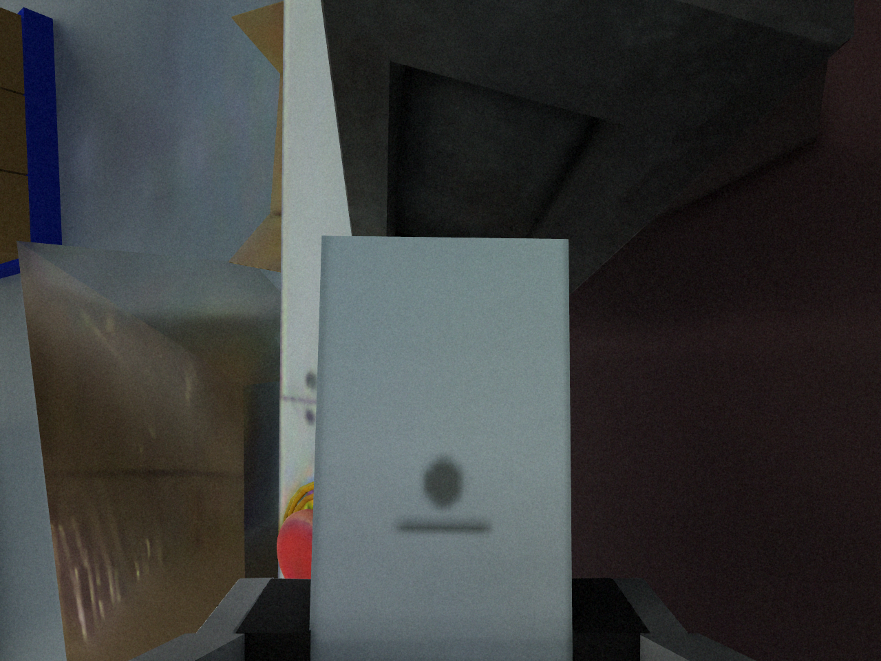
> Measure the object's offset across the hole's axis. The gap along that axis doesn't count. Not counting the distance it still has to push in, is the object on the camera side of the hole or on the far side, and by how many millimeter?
On the camera side, 1.8 mm.
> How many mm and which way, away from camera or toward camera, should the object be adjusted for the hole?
1.8 mm away from the camera.
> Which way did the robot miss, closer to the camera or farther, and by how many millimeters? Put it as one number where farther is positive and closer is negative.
-1.8 mm
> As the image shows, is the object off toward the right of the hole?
No
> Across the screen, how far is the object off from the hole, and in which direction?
1.7 mm to the left
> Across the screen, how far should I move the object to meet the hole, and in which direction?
1.7 mm to the right
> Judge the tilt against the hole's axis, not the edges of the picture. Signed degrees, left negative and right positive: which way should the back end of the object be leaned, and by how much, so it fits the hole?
-13°
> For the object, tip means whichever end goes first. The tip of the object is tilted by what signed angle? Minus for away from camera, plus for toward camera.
+11°
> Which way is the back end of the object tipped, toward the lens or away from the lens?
Away from the lens
